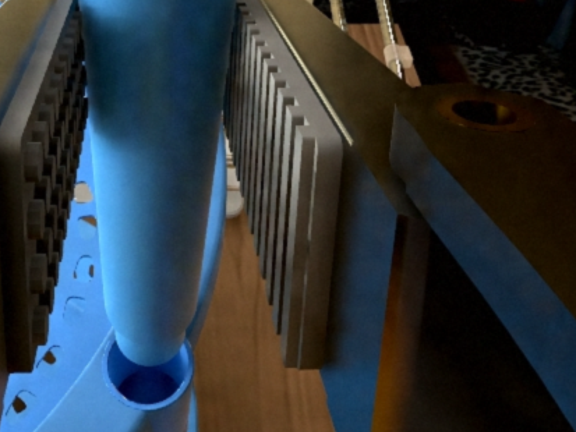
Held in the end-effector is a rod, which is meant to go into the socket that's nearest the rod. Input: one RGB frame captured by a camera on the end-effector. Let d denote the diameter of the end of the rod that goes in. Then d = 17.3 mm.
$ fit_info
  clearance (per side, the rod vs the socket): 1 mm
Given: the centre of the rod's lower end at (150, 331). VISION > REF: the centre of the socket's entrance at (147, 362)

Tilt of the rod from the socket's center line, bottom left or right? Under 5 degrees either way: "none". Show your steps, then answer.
Bottom at (150, 331)
50 mm back along its center line: (152, 228)
If it were straight, that would be at (149, 215)
The difference has a component of 3.4 px right
At about 5.02 px/mm, that's 3.4 / 5.02 = 0.7 mm
Its top leans asin(0.7 / 50) = 1° that way, so its bottom points left
Answer: none
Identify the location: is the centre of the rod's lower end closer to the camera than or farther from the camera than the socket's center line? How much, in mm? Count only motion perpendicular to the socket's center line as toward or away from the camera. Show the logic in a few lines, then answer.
Bottom at (150, 331), socket at (147, 362)
Gap along the axis ≈ 4.4 mm
Pushed straight in, it lands at (150, 339)
Its miss has a component of 22.6 px farther from the camera
Scale that way ≈ 3.99 px/mm
Offset = 22.6 / 3.99 = 5.7 mm
Answer: Farther, 5.7 mm
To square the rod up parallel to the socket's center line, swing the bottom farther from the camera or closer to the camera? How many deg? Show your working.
Bottom at (150, 331)
50 mm back along its center line: (152, 228)
If it were straight, that would be at (149, 215)
The difference has a component of 12.6 px closer to the camera
At about 4.32 px/mm, that's 12.6 / 4.32 = 2.9 mm
Its top leans asin(2.9 / 50) = 3° that way, so its bottom points farther from the camera
Answer: Closer, 3 degrees
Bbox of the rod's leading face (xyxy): [115, 298, 184, 367]
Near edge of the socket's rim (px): (148, 403)
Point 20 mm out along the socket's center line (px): (147, 323)
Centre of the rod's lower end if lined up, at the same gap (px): (147, 354)
